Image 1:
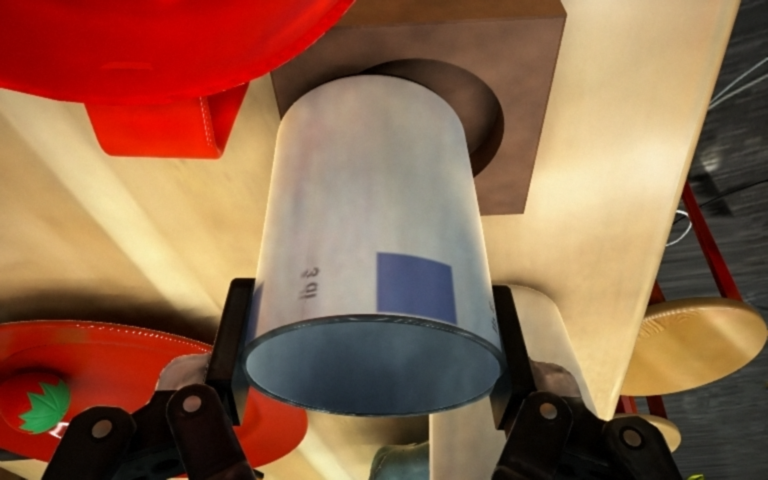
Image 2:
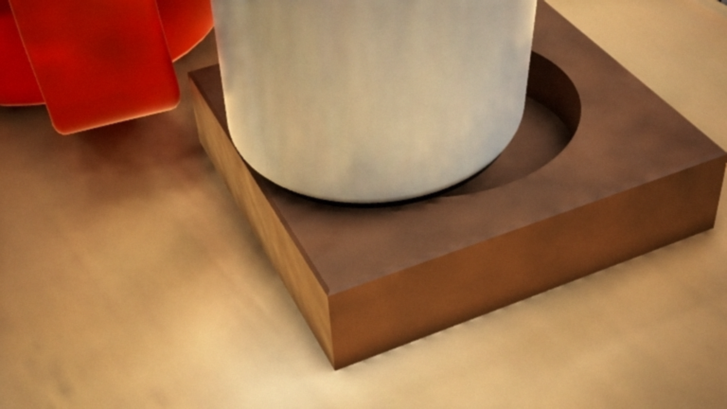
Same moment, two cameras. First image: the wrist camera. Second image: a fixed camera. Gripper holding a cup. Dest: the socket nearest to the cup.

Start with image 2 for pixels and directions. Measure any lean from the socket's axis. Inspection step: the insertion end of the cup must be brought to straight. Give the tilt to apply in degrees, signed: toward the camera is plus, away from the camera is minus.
4°

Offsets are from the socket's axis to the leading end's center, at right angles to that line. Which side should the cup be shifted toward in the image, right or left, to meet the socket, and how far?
Right, 14.0 mm

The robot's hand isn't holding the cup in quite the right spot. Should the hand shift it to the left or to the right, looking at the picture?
It should shift it to the right.

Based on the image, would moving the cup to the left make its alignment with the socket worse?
Yes

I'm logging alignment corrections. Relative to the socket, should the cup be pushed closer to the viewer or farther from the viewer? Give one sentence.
It should be pushed farther from the viewer.

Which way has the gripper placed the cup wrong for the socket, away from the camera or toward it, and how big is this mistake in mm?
Toward the camera, 5.8 mm.

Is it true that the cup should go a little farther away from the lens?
Yes
